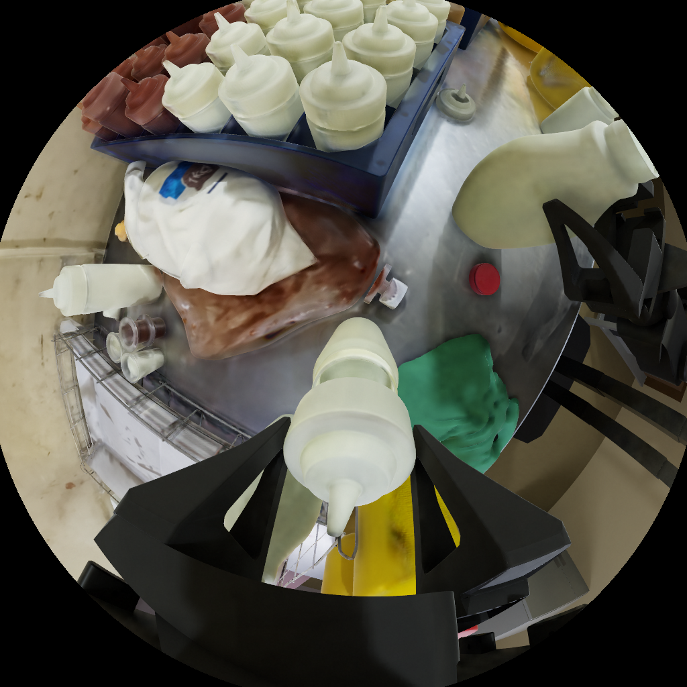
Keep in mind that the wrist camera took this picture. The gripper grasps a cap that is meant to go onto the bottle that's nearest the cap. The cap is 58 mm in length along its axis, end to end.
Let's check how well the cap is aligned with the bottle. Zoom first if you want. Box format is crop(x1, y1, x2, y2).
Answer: crop(170, 250, 500, 580)
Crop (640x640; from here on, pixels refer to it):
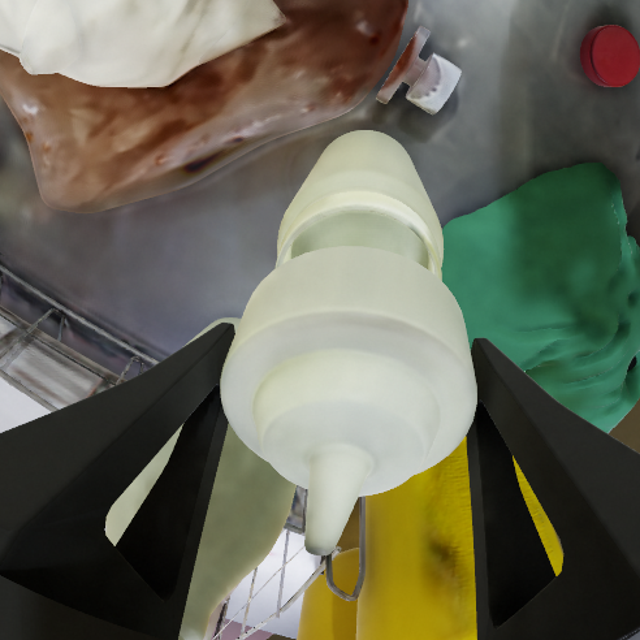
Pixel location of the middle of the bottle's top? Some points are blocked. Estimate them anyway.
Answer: (357, 286)
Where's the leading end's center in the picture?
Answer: (353, 344)
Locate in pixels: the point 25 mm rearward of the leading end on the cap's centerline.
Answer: (345, 420)
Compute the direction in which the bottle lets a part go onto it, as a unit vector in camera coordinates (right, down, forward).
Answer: [0.07, -0.21, 0.97]
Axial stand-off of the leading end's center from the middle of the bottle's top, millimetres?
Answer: 28 mm
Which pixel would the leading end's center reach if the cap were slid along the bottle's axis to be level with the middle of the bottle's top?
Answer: (356, 294)
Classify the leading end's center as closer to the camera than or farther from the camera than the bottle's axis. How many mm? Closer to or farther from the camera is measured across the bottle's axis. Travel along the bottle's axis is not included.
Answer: 3 mm farther
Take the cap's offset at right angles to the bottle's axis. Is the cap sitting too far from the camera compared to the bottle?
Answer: Yes
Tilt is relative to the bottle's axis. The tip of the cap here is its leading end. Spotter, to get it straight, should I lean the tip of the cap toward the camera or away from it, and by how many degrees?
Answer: Away from the camera, 7°
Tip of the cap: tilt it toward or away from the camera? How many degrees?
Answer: Away, 7°
